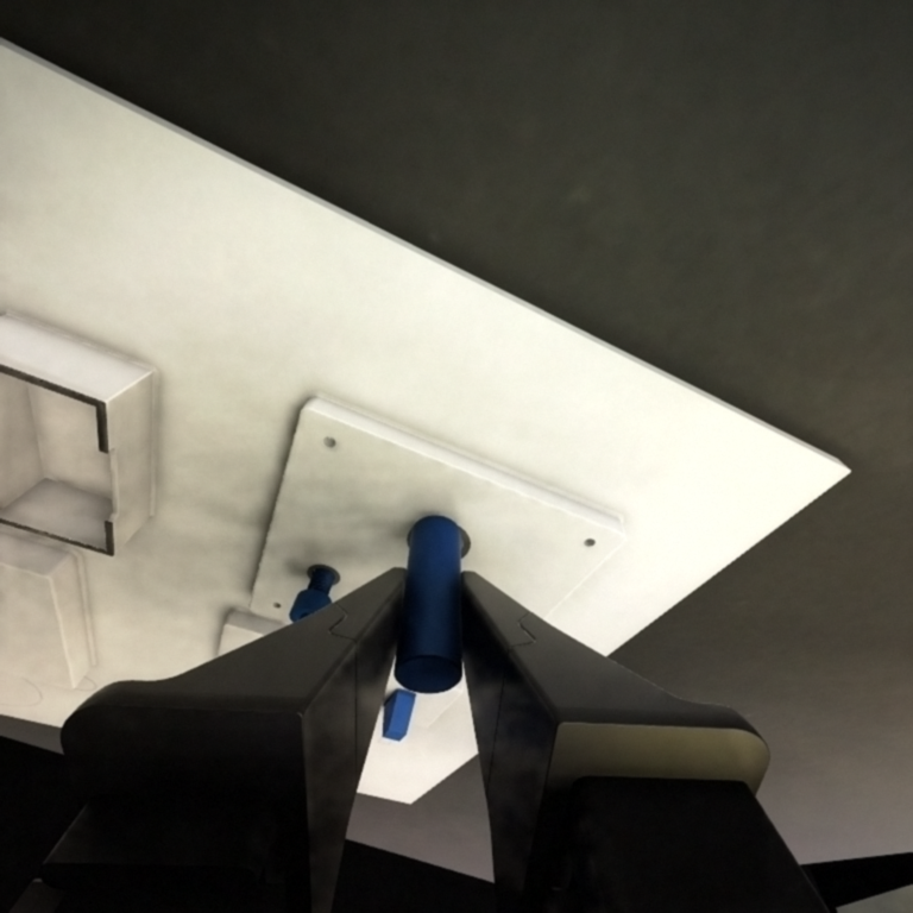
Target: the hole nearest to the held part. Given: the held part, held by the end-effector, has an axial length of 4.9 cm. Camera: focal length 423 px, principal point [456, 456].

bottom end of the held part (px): [436, 532]
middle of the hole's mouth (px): [438, 542]
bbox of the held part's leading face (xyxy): [411, 514, 460, 550]
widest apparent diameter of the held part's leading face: 49 px
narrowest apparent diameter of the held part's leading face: 36 px
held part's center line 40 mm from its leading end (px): [429, 641]
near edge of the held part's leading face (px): [438, 514]
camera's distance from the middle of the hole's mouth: 15.0 cm
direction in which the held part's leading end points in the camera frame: [0.00, -0.55, 0.84]
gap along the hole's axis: 1.5 mm
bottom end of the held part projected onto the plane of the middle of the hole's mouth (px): [436, 529]
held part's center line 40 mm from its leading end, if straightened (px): [420, 646]
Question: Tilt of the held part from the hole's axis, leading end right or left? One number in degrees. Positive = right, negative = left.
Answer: -3
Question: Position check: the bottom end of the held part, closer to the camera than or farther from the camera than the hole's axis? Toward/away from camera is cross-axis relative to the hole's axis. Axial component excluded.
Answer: closer
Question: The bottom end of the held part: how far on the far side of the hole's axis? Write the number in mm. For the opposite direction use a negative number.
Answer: -6.3
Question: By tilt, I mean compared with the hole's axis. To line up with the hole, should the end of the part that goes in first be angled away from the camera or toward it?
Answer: toward
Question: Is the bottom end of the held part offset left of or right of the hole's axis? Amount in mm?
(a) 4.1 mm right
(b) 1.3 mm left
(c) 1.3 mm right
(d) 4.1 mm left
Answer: b
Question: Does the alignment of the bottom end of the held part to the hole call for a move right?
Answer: yes
